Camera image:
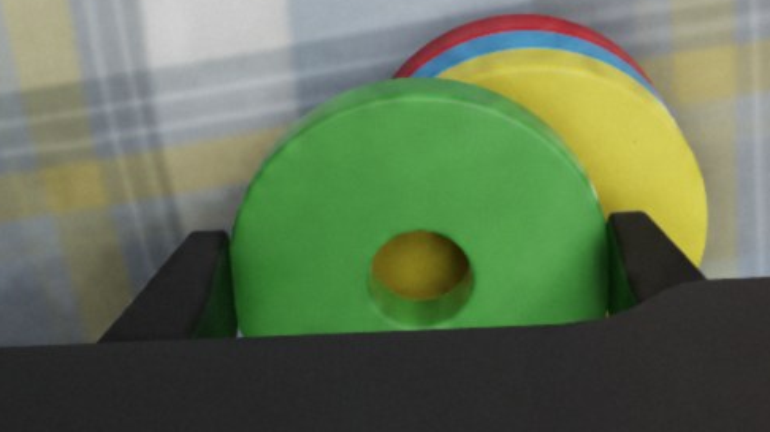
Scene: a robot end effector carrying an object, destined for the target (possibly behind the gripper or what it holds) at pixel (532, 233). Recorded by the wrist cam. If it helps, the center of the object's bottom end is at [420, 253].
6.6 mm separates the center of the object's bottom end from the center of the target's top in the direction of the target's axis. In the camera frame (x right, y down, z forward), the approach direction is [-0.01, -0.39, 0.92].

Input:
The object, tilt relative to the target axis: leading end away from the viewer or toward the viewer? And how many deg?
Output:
3 deg away

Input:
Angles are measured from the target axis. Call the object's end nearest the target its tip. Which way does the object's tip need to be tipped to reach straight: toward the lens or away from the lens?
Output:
Toward the lens, by 3°.

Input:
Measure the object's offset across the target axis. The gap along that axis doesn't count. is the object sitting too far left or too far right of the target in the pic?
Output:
too far left

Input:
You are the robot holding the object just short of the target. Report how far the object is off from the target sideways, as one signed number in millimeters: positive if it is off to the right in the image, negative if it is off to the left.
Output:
-13.8 mm

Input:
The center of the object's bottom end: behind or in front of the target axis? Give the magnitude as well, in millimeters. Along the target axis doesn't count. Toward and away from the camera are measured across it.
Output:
2.1 mm in front
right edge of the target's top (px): [710, 215]
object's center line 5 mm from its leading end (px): [420, 270]
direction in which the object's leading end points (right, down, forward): [0.00, -0.34, 0.94]
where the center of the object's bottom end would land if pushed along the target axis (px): [420, 230]
